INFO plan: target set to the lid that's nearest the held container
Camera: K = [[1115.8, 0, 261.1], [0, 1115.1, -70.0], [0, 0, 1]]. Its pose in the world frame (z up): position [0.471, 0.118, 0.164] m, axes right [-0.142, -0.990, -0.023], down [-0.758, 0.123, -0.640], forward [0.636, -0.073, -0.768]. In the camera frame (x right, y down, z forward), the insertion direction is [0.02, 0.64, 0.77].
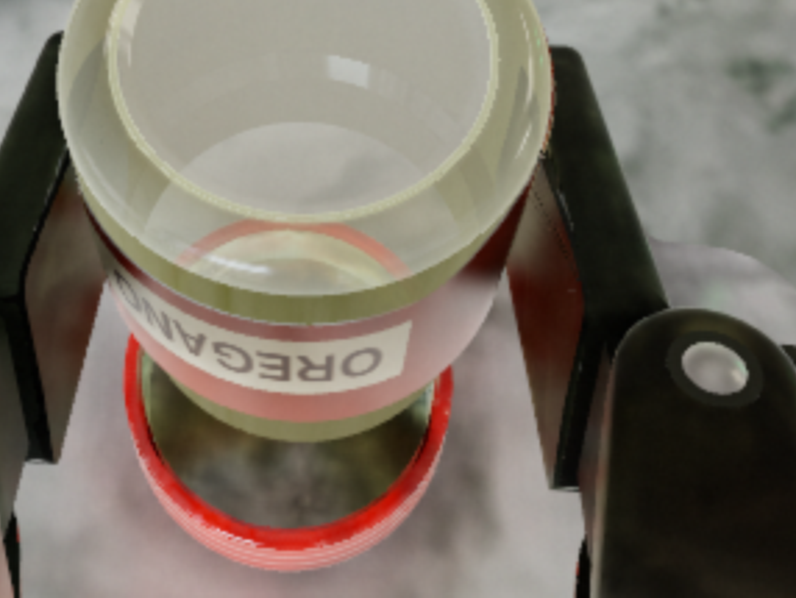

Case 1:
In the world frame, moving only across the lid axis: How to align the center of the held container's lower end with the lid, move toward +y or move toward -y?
+y
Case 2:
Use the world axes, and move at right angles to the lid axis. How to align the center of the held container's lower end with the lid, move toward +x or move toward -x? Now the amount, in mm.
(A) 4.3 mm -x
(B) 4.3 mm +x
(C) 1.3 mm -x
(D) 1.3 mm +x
A
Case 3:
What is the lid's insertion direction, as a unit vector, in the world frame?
[0.00, 0.00, -1.00]
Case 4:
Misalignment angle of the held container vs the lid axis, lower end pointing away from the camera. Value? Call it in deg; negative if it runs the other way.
0
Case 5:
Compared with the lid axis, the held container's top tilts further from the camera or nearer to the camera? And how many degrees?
0 deg
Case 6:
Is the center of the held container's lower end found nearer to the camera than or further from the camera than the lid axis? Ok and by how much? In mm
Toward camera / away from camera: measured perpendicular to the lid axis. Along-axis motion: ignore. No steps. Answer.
further, 4.7 mm
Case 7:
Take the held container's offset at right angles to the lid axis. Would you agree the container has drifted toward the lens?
No
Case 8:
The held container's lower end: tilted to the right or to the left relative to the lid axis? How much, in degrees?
0 deg
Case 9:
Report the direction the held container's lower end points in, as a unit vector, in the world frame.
[-0.01, 0.00, -1.00]
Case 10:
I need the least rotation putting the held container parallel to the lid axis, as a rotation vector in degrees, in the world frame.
[0, 0, 0]
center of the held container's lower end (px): (301, 267)
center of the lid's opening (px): (287, 364)
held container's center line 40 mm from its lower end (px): (300, 90)
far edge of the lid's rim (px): (287, 221)
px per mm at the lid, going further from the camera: 7.7
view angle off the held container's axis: 23 deg
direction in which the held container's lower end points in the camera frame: [0.03, 0.64, 0.76]
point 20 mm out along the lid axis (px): (286, 306)
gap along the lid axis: 20.7 mm
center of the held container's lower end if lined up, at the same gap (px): (286, 304)
